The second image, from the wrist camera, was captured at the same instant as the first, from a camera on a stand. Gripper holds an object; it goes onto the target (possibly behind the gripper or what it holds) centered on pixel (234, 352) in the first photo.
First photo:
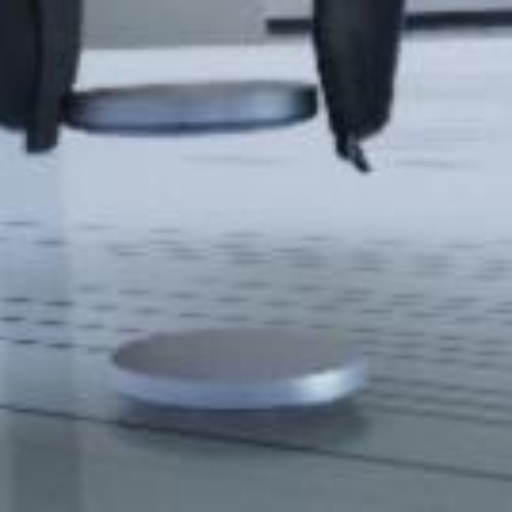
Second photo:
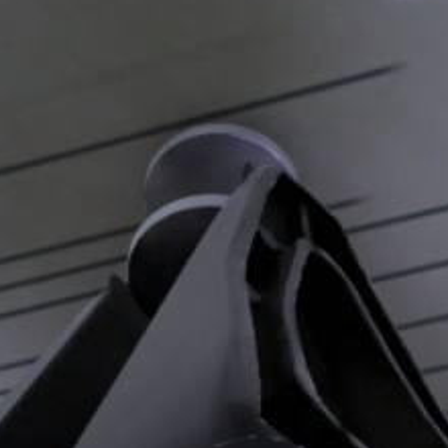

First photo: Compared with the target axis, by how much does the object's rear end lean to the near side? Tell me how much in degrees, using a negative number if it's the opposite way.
-0.8
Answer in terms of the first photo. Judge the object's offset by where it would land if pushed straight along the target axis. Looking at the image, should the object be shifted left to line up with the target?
No
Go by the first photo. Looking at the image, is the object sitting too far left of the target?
Yes
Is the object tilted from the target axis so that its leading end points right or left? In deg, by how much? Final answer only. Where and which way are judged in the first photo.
left, 0.5 degrees
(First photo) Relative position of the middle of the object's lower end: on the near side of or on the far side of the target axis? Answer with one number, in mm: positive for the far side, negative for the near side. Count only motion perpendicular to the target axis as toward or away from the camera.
-2
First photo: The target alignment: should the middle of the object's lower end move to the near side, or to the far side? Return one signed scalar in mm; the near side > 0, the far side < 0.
-2
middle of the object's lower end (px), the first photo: (188, 129)
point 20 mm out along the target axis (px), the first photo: (219, 102)
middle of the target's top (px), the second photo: (221, 200)
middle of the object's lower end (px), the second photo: (214, 261)
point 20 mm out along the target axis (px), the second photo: (212, 293)
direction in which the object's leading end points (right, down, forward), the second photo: [0.03, -0.59, 0.81]
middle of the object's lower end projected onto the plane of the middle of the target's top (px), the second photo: (222, 179)
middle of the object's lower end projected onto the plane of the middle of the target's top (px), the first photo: (202, 358)
